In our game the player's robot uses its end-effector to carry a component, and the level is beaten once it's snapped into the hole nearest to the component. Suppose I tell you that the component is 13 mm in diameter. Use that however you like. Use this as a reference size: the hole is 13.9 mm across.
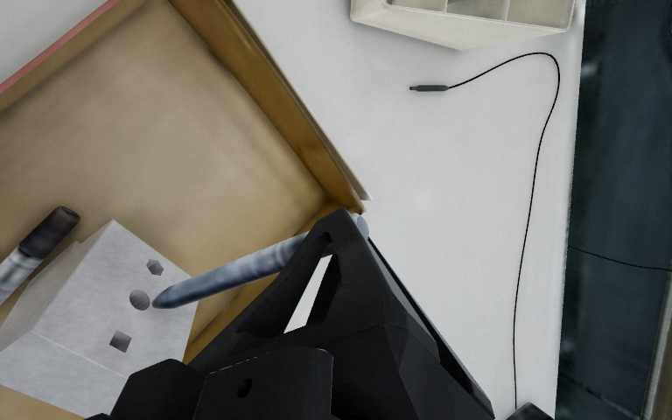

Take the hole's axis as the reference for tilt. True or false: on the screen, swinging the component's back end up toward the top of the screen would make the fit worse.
False
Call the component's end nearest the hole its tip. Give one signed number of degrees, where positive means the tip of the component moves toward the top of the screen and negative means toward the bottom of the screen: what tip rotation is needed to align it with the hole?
-8
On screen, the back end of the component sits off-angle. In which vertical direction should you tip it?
Up
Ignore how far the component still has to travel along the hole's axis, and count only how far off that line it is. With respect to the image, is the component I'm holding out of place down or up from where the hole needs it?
down
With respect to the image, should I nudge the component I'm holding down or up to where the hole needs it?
up
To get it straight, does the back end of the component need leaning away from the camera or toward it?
Away from the camera
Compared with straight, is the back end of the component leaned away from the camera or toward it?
Toward the camera
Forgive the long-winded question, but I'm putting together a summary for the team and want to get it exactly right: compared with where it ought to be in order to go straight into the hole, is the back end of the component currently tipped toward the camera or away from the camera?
Toward
